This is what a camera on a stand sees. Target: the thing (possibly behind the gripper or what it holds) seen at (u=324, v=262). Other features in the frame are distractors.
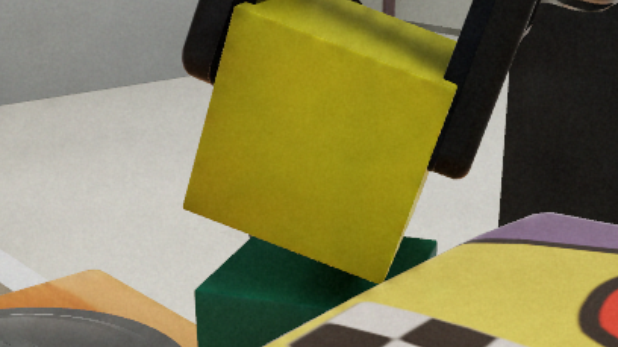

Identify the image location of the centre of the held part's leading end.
(309, 209)
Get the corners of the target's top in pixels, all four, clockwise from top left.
(191, 289), (268, 219), (439, 239), (396, 316)
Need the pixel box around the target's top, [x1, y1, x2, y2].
[191, 219, 439, 316]
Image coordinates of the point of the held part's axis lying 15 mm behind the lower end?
(339, 118)
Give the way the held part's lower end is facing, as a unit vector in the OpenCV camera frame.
[-0.33, 0.85, 0.40]
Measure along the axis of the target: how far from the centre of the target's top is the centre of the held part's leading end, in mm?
8.0 mm
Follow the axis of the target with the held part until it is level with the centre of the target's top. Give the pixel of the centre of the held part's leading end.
(310, 259)
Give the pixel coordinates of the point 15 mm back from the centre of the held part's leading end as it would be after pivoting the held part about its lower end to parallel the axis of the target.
(308, 111)
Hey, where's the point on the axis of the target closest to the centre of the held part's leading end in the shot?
(324, 212)
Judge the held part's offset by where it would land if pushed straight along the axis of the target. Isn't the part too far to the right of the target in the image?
No
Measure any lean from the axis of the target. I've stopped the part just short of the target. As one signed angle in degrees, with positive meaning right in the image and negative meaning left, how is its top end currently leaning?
17°
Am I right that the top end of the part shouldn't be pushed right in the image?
Yes
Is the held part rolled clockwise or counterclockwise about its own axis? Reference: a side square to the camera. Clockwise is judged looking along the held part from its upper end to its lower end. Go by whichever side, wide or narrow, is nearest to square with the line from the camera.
clockwise
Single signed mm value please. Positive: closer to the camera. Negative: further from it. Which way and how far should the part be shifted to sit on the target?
1.1
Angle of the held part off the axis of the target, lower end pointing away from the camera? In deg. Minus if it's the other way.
5
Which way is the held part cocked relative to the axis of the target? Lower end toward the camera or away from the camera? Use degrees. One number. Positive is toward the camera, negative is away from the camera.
-5
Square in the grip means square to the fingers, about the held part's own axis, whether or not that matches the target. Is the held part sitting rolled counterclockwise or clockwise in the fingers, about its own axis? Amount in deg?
counterclockwise, 1°
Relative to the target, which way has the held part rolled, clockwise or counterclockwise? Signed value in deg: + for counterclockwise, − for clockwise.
4
